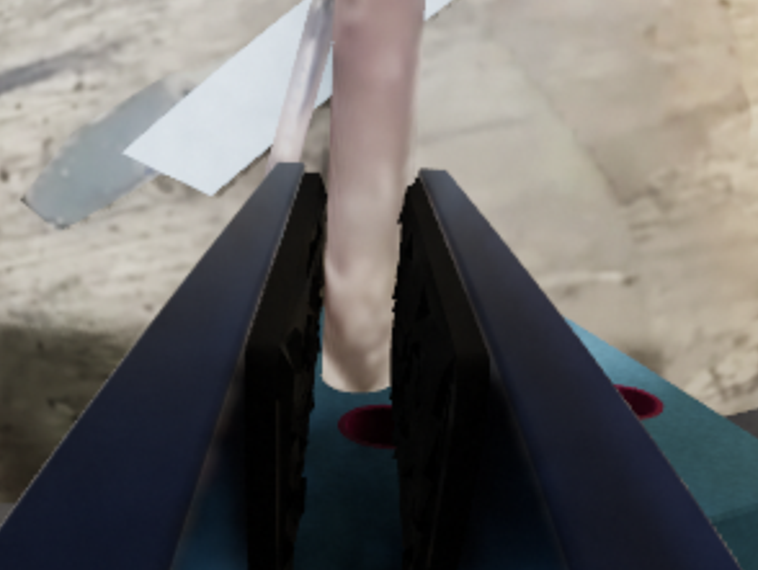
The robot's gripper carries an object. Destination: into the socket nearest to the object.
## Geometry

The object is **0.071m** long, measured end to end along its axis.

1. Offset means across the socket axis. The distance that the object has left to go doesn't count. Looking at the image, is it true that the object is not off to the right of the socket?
Yes

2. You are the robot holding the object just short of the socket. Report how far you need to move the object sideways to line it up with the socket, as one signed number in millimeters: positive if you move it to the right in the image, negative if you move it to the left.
+4.5 mm

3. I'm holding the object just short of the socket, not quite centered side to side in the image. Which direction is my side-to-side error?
Leftward.

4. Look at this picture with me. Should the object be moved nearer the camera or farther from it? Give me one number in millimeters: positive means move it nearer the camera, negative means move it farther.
+3.3 mm

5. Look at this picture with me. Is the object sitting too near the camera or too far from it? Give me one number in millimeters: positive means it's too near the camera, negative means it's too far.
-3.3 mm

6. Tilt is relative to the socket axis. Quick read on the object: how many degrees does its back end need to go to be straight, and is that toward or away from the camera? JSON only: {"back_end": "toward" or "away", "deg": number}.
{"back_end": "away", "deg": 8}
